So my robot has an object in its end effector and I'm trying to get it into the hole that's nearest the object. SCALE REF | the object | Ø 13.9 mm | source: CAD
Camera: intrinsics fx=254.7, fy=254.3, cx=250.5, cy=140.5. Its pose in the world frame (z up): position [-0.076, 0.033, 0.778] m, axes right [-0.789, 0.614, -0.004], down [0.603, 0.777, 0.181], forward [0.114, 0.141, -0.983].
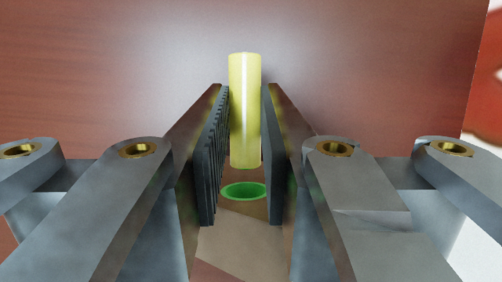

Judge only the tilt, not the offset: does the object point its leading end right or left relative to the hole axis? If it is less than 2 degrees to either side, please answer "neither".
neither
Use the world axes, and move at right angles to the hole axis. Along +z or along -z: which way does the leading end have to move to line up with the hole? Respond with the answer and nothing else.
+z
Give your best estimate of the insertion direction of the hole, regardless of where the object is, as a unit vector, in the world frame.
[0.60, 0.80, 0.00]
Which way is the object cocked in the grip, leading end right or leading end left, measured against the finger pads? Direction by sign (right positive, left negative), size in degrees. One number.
0
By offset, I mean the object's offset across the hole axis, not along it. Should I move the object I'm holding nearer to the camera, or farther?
I should move it nearer.
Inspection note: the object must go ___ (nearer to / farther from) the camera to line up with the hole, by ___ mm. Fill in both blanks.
Nearer to, 9.3 mm
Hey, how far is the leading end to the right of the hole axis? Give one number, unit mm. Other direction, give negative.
0.2
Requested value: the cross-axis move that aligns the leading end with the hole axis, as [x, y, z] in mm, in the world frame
[-0.1, 0.1, 9.3]
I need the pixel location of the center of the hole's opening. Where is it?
[245, 190]
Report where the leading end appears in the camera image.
[245, 168]
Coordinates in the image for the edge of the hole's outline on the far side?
[245, 183]
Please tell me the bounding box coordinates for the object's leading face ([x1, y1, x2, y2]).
[231, 164, 259, 172]
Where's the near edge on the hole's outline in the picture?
[246, 198]
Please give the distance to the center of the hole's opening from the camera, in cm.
11.1 cm
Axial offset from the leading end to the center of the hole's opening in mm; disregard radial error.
6.9 mm
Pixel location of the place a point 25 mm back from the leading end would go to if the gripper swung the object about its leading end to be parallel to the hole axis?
[244, 113]
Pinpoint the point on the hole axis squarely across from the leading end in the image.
[245, 174]
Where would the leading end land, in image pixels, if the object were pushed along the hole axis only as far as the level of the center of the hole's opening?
[246, 182]
